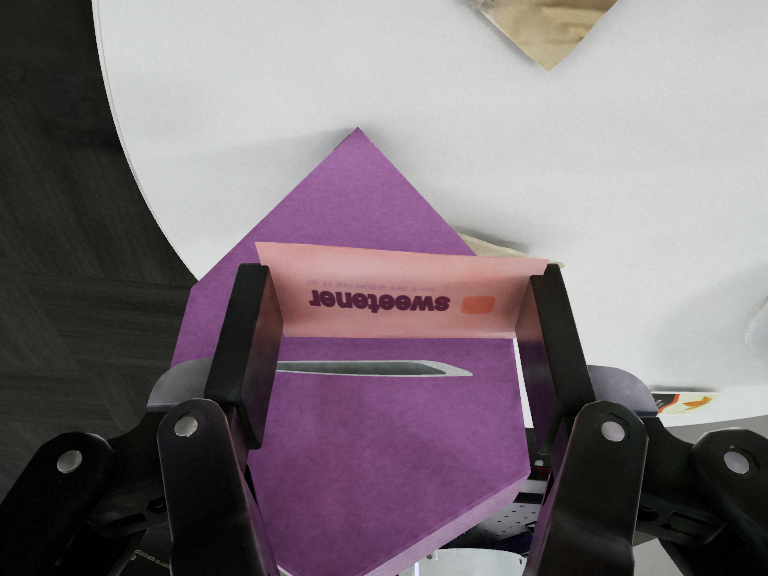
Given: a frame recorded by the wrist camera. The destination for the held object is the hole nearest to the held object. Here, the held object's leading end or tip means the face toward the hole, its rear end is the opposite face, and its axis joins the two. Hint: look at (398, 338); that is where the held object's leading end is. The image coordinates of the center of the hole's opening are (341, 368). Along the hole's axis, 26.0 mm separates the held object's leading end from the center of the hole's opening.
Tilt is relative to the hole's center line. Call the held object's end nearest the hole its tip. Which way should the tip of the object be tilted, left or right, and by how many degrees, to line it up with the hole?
Right, 2 degrees
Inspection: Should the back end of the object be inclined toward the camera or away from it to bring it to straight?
The back end should be inclined 5° toward the camera.
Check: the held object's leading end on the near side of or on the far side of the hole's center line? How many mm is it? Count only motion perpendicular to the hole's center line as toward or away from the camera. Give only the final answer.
6.8 mm to the near side
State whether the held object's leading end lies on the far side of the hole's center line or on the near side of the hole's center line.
near side
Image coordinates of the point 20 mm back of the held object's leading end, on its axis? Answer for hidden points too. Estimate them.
(399, 290)
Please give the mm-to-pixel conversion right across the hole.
3.3
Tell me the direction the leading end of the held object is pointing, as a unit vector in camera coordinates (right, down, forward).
[0.01, 0.64, 0.77]
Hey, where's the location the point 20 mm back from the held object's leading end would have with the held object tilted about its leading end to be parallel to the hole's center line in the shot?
(398, 295)
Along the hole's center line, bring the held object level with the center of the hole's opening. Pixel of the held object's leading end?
(399, 382)
